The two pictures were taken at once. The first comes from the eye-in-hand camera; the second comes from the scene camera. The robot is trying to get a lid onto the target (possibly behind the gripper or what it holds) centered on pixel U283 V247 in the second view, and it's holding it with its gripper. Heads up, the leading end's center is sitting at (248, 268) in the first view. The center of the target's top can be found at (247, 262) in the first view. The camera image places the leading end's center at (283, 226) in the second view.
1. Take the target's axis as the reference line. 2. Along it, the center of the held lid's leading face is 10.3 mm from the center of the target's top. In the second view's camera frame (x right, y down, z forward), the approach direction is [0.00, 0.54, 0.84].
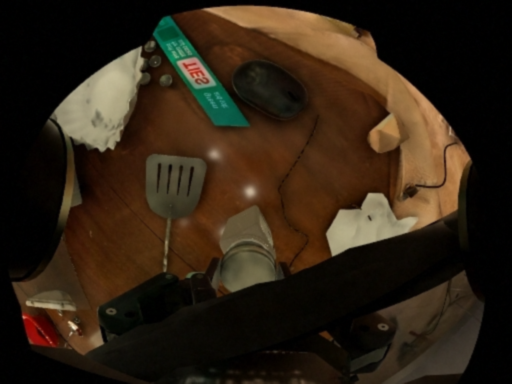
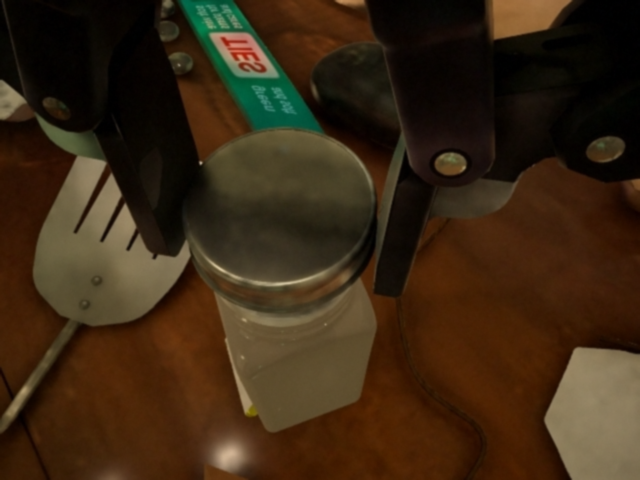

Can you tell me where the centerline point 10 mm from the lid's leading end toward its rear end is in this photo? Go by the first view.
(247, 274)

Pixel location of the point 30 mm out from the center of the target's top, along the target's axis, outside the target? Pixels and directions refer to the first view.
(247, 280)

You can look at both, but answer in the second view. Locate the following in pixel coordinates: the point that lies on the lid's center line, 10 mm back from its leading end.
(279, 202)

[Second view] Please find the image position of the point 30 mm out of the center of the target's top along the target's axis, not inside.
(274, 170)

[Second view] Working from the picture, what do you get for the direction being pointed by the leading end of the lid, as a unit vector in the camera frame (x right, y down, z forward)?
[0.02, 0.50, 0.86]

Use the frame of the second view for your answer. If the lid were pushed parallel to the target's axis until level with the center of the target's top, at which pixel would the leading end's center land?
(285, 248)

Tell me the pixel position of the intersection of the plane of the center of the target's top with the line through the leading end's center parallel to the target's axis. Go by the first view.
(248, 262)

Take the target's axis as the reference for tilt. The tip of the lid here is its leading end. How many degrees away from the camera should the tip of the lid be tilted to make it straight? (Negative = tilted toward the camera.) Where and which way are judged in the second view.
-2°

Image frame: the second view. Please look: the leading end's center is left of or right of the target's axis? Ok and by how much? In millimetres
0.5 mm right

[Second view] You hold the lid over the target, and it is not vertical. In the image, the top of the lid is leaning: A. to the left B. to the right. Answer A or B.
A

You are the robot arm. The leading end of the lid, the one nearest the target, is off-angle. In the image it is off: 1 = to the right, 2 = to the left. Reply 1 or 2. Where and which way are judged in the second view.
1

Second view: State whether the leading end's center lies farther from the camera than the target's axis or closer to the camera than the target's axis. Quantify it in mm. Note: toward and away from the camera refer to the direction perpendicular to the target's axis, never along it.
0.5 mm closer
